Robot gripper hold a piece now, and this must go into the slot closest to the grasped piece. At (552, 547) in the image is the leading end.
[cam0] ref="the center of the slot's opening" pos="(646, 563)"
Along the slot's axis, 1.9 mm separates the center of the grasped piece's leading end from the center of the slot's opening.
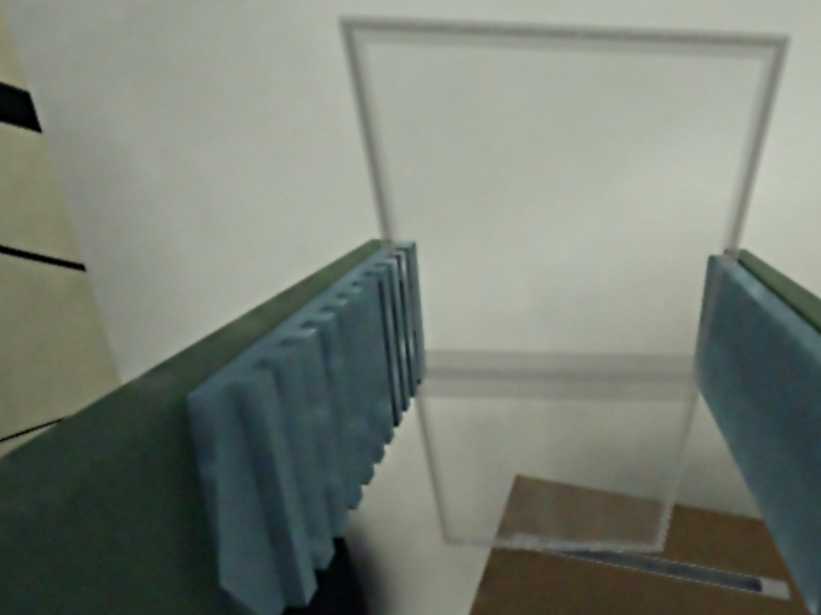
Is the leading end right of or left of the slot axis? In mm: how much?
Left, 22.0 mm

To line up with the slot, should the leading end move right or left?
Right

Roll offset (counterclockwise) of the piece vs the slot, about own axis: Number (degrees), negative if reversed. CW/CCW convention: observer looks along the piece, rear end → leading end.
9.9

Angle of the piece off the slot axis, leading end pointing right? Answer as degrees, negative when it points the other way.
0.3

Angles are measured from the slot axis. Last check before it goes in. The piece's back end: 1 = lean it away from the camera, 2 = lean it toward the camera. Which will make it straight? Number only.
1

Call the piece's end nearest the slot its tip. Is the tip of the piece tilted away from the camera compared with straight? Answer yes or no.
yes

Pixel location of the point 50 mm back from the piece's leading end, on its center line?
(557, 391)

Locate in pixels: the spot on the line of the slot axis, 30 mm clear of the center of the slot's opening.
(665, 478)

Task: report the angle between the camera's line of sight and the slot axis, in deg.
31.8 deg

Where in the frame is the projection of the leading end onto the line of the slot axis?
(647, 559)

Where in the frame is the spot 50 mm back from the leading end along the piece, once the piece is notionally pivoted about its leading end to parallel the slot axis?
(560, 384)

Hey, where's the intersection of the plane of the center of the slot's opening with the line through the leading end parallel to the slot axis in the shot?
(552, 551)
